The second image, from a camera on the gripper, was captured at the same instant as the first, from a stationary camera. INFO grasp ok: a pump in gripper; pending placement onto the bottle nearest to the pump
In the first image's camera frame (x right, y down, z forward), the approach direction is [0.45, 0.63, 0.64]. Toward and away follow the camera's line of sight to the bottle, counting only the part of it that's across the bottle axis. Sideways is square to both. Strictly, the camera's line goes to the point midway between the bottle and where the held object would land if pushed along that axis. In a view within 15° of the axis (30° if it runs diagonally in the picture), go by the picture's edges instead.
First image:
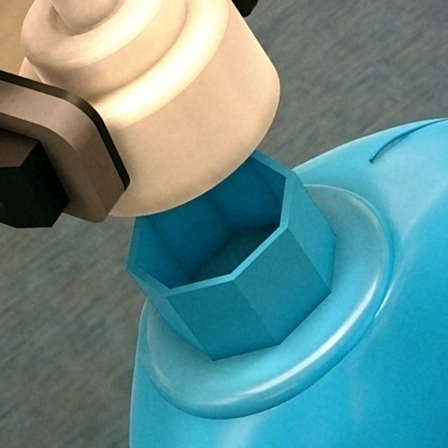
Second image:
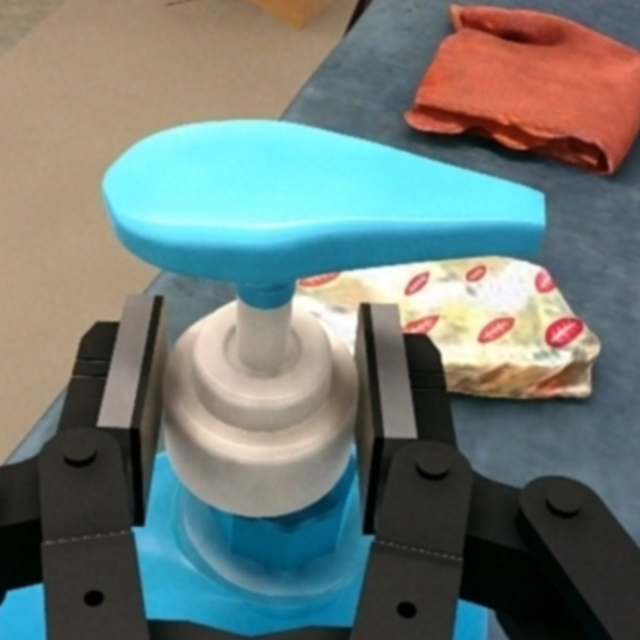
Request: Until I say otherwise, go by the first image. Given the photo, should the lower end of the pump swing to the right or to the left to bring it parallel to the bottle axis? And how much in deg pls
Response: 0 degrees

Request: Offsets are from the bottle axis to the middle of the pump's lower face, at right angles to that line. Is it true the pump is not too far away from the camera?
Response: No

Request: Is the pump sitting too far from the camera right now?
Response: Yes

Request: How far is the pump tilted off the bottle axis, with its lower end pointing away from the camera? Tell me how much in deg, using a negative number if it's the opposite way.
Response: -1

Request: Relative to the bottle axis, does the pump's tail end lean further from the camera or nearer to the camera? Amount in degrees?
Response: further, 1 degree

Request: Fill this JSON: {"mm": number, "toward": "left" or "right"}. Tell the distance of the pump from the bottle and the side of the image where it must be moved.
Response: {"mm": 3.6, "toward": "left"}
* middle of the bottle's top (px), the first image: (209, 220)
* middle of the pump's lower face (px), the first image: (174, 128)
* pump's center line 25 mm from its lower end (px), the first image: (95, 11)
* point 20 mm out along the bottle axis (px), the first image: (149, 134)
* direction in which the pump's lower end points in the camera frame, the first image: [0.45, 0.64, 0.63]
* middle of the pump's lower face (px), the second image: (258, 433)
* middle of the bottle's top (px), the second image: (284, 466)
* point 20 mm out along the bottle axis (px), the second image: (289, 409)
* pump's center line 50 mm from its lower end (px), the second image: (266, 257)
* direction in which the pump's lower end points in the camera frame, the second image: [-0.03, 0.65, 0.76]
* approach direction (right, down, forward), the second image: [-0.04, 0.65, 0.76]
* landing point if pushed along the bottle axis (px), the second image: (256, 474)
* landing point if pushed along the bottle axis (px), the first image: (217, 191)

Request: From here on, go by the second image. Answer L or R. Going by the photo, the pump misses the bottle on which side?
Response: L

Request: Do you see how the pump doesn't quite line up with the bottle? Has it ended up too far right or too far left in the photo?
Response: It's ended up too far left.
